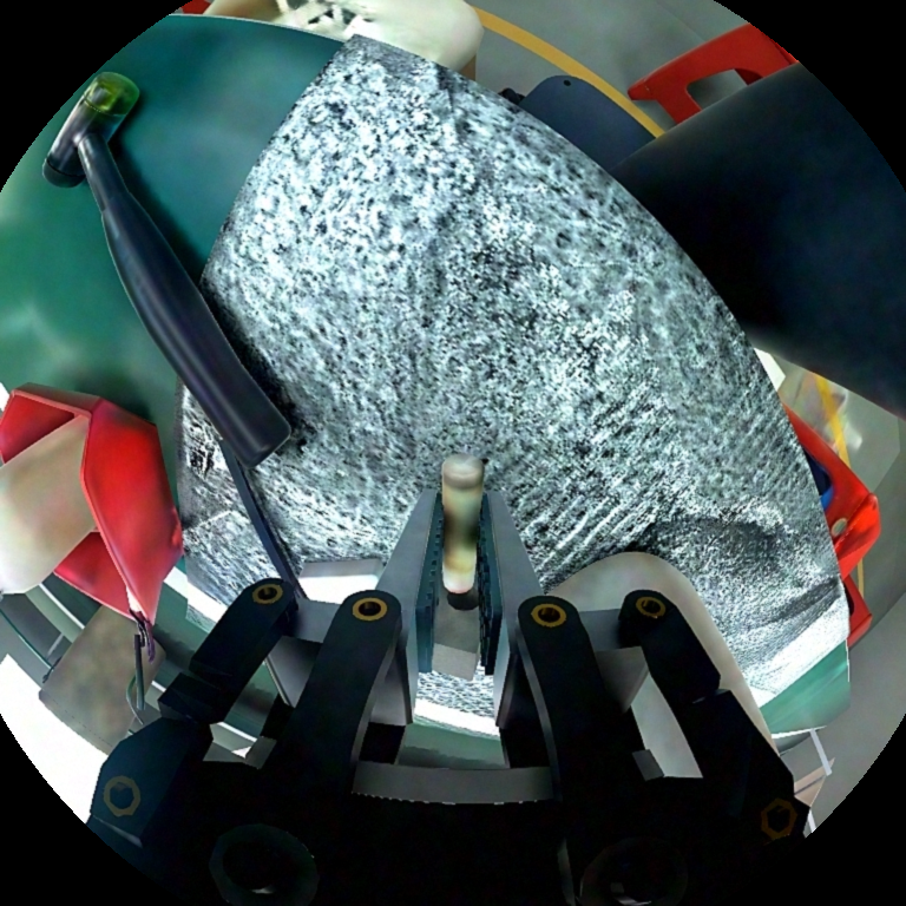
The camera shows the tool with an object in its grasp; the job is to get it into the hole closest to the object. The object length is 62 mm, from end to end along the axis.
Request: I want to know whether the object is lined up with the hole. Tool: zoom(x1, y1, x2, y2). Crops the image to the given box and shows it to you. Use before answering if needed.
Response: zoom(380, 500, 540, 660)
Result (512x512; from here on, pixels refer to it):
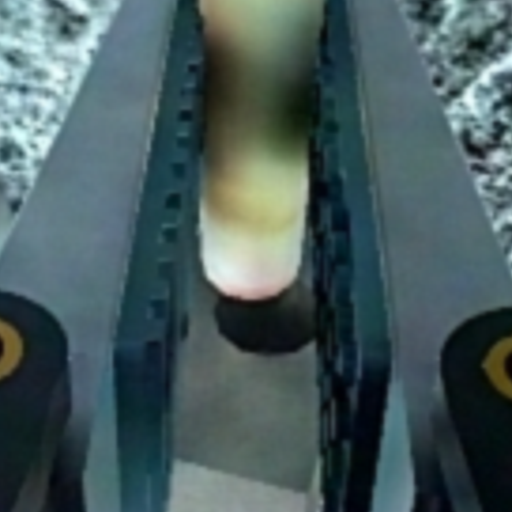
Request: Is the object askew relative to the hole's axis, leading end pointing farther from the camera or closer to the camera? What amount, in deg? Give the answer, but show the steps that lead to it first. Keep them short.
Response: Leading end at (251, 263)
30 mm back along its center line: (257, 112)
If it were straight, that would be at (259, 85)
The difference has a component of 24.9 px closer to the camera
At about 5.66 px/mm, that's 24.9 / 5.66 = 4.4 mm
Its tail end leans asin(4.4 / 30) = 8° that way, so its leading end points farther from the camera
Answer: 8° farther
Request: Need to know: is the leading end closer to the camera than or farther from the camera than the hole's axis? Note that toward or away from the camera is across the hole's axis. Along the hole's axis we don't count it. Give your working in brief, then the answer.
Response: Leading end at (251, 263), hole at (269, 313)
Gap along the axis ≈ 1.9 mm
Pushed straight in, it lands at (250, 273)
Its miss has a component of 38.9 px farther from the camera
Scale that way ≈ 5.78 px/mm
Offset = 38.9 / 5.78 = 6.7 mm
Answer: Farther
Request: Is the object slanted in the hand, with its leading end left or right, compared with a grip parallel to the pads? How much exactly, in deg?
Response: 0°
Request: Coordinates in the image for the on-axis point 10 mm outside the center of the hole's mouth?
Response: (272, 261)
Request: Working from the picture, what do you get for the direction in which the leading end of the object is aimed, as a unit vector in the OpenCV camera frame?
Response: [-0.01, 0.81, 0.58]
